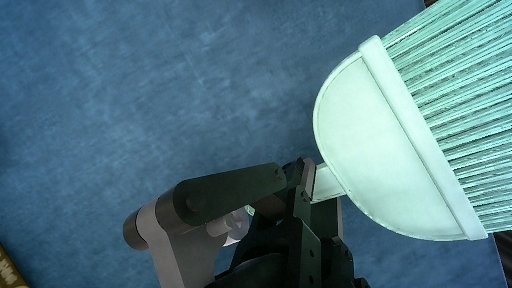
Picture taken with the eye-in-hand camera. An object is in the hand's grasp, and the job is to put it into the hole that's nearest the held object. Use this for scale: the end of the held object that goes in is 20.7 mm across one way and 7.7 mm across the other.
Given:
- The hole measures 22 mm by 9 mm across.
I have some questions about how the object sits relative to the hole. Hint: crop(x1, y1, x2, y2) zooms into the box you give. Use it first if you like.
crop(190, 170, 290, 270)
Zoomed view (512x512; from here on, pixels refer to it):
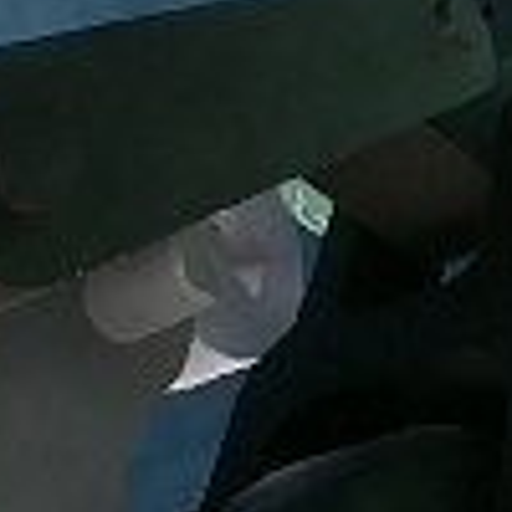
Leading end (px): (297, 195)
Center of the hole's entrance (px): (224, 227)
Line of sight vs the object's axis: 48 deg
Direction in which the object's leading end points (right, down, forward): [-0.73, 0.40, 0.55]
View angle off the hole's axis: 54 deg
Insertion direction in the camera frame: [-0.80, 0.44, 0.40]
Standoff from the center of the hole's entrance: 14.9 mm
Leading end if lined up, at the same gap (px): (298, 196)
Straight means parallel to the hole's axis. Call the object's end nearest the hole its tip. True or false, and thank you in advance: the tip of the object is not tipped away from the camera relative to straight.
False
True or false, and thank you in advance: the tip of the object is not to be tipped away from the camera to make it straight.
True
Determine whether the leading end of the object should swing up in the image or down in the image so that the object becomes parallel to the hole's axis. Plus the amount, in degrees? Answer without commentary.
Down, 2 deg
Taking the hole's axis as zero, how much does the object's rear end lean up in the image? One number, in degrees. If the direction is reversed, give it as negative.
-2
